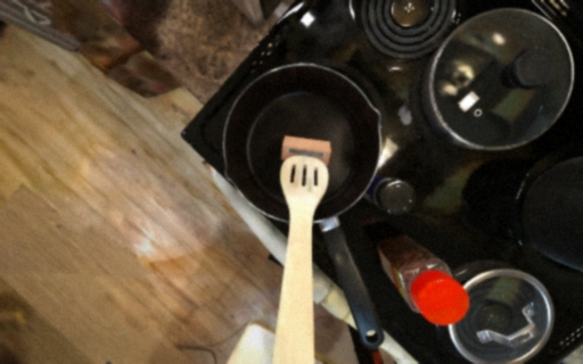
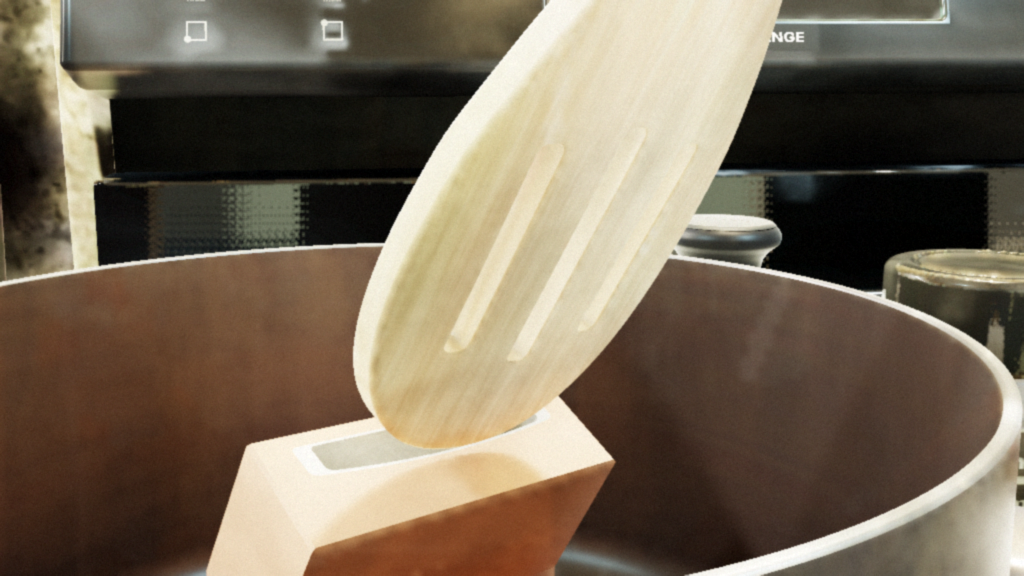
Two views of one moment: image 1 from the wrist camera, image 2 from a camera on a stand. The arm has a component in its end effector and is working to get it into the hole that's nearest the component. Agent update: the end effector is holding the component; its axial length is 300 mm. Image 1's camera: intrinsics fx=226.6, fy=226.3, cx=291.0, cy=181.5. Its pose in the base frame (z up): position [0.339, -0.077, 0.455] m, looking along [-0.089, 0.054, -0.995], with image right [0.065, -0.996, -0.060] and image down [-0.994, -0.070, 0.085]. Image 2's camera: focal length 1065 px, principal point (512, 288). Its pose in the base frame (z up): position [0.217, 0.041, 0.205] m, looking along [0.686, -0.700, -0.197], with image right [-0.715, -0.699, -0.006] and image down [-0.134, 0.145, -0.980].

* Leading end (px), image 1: (305, 157)
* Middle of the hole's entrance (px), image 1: (306, 153)
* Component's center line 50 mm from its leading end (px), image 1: (304, 178)
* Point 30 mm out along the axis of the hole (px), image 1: (305, 164)
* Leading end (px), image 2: (459, 437)
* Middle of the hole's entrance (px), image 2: (435, 435)
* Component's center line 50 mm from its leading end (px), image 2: (572, 199)
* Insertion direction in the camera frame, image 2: [-0.36, 0.78, 0.52]
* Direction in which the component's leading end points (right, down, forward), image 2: [-0.36, 0.78, 0.52]
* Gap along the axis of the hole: 4.1 mm
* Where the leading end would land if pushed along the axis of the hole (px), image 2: (451, 454)
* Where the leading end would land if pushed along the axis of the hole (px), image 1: (305, 156)
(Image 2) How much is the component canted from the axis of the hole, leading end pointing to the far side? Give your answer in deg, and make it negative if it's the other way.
0
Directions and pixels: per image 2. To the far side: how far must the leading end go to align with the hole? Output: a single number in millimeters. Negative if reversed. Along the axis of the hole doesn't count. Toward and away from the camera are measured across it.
2.7
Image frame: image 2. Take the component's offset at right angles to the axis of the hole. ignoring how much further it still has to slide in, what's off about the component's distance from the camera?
it's too close
